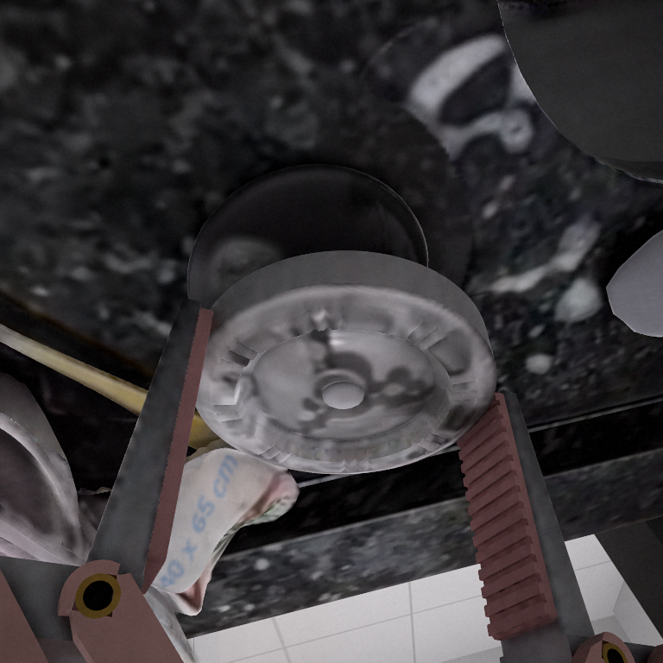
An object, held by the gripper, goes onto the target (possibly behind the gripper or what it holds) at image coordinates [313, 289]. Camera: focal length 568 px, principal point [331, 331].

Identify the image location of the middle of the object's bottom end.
[342, 363]

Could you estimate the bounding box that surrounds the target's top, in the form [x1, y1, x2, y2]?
[189, 171, 428, 381]

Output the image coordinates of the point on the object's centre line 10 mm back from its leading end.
[343, 392]

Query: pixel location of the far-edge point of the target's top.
[342, 375]

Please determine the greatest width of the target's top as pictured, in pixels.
243 px

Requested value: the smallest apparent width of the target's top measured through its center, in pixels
204 px

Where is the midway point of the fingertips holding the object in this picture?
[348, 340]

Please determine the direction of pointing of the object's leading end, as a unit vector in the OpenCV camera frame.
[-0.01, -0.72, 0.69]

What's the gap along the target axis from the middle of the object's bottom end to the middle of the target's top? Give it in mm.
20 mm

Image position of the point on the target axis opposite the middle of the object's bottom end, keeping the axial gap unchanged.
[326, 329]

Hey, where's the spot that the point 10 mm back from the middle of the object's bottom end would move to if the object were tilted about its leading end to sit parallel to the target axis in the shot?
[350, 387]

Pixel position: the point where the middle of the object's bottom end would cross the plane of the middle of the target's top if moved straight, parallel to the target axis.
[328, 322]

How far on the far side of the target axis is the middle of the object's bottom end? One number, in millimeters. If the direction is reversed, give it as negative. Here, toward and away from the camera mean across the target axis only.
+13

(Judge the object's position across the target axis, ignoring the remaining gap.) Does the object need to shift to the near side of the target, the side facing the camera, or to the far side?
near

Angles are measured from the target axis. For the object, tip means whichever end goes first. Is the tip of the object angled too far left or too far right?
Too far right

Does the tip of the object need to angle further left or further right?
Further left

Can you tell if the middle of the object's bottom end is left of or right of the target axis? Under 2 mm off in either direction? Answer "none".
none

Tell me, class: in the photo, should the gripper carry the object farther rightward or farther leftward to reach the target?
It should carry it farther leftward.

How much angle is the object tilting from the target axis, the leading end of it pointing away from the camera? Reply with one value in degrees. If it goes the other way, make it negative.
-7

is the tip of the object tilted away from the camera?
no
